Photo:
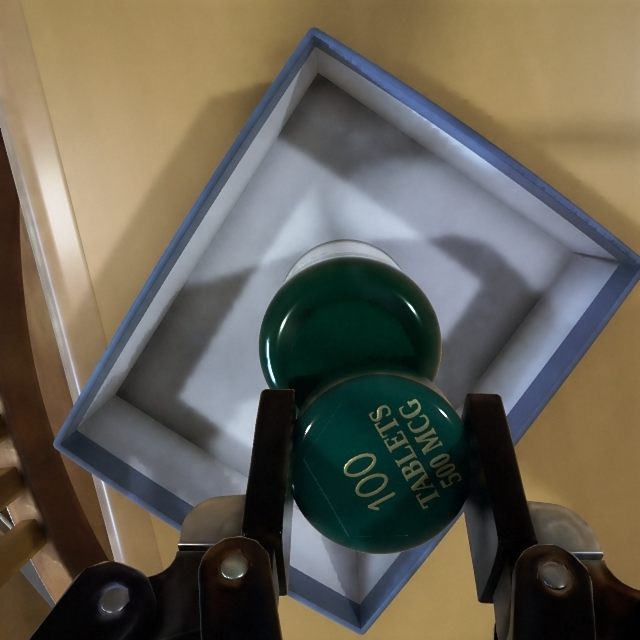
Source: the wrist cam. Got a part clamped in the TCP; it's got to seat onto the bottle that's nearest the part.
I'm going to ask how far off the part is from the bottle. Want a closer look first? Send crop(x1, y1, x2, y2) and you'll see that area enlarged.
crop(170, 260, 540, 630)
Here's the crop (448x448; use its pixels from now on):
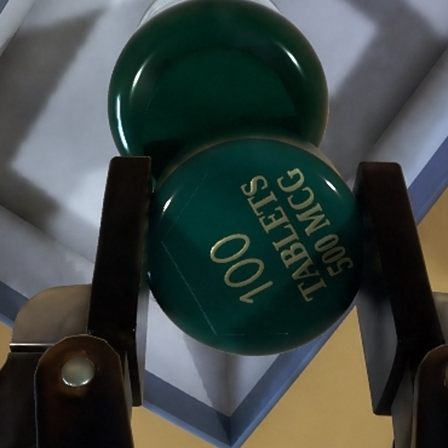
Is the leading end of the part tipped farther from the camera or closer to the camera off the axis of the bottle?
farther
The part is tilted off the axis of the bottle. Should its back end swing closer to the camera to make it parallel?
no
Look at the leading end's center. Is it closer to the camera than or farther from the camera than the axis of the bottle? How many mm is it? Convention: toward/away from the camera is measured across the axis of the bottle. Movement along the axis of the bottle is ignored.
farther, 17.0 mm
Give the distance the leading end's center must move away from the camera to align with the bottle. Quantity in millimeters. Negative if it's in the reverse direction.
-17.0
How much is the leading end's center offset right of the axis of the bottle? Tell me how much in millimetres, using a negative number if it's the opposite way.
3.1
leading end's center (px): [249, 220]
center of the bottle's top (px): [221, 138]
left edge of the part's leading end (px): [150, 233]
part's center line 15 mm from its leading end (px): [253, 247]
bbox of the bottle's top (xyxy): [141, 60, 300, 214]
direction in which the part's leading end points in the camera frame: [0.04, -0.12, 0.99]
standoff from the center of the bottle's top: 1.3 mm
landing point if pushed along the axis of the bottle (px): [248, 218]
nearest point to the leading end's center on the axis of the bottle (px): [221, 140]
